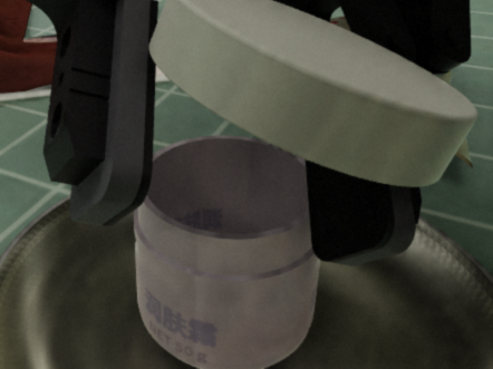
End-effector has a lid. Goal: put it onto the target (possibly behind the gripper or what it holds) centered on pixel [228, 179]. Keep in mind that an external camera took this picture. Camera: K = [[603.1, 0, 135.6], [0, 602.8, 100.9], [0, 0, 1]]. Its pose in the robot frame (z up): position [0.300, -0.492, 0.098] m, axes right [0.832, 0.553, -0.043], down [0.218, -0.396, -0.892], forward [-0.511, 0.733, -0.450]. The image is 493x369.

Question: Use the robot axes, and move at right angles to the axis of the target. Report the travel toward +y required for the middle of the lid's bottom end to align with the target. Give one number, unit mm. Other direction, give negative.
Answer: 22
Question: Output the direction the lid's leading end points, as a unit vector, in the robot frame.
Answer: [-0.27, -0.28, -0.92]
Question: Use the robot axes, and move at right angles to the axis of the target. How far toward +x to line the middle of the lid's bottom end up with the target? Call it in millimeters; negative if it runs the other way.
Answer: -22
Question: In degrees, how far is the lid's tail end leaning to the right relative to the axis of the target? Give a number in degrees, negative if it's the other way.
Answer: 21
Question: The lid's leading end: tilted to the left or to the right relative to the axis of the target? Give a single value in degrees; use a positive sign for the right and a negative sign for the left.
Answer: -21
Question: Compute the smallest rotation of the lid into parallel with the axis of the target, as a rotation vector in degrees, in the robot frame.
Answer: [16, -16, 0]
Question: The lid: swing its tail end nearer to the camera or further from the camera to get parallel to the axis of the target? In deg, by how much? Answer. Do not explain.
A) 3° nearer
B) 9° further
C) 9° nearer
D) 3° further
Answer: C
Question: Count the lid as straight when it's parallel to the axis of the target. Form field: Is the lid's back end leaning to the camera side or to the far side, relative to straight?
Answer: The back end leans 9° to the far side.
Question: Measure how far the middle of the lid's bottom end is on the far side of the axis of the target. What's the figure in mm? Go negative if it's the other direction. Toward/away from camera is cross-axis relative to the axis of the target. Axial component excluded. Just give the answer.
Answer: -29
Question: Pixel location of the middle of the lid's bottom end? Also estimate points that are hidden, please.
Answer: (290, 98)
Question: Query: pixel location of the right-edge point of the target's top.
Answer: (324, 186)
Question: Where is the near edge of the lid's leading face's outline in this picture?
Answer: (308, 161)
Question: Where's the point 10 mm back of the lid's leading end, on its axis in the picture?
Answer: (315, 47)
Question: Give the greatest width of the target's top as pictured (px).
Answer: 187 px
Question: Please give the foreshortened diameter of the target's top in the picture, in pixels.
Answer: 105 px
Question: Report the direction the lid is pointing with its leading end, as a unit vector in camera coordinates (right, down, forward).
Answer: [-0.34, 0.87, 0.35]
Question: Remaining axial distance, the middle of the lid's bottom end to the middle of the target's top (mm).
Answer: 37 mm
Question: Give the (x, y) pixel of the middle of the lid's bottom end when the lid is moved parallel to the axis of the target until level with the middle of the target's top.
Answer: (277, 263)
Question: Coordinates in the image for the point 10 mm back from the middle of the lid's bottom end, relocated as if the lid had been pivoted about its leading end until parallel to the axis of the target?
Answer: (294, 45)
